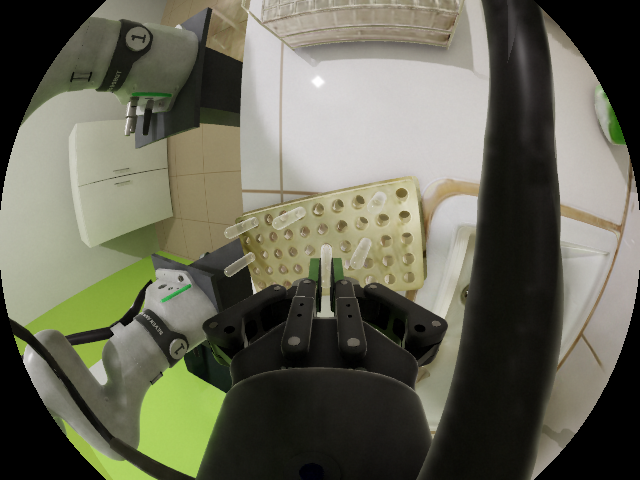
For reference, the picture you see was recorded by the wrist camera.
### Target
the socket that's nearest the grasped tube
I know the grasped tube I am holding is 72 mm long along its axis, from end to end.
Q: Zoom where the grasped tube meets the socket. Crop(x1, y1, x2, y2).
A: crop(260, 200, 360, 300)
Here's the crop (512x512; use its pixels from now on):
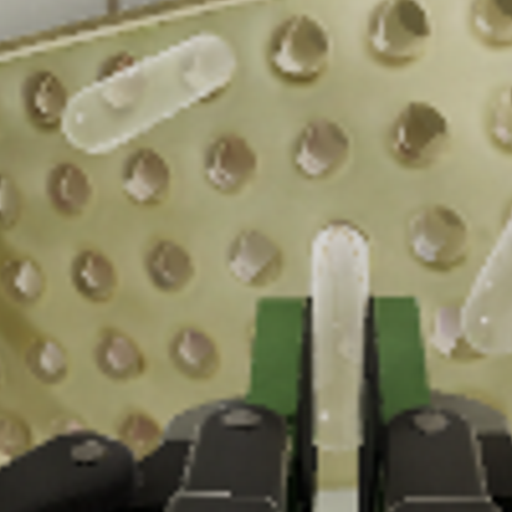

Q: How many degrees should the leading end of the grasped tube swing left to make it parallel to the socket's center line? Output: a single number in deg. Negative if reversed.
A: -18

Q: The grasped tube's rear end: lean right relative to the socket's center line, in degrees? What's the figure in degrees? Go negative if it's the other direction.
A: 18

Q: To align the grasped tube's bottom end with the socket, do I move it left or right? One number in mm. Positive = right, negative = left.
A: -0.3

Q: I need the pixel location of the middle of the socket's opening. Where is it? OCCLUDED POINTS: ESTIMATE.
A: (342, 246)

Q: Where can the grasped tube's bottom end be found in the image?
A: (339, 251)

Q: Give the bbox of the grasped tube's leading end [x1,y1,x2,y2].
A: [312, 225, 366, 276]

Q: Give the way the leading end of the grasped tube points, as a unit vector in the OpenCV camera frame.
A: [0.03, -0.34, 0.94]

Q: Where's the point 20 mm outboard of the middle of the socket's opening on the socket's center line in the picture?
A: (309, 283)

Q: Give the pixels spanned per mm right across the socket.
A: 4.6

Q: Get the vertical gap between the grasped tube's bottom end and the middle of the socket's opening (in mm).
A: 2.7 mm

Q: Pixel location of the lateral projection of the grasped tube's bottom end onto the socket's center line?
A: (338, 251)

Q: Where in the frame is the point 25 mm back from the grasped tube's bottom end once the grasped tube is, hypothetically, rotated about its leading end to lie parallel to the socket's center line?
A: (297, 299)

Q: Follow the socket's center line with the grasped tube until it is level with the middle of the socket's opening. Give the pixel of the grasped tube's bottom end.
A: (343, 246)
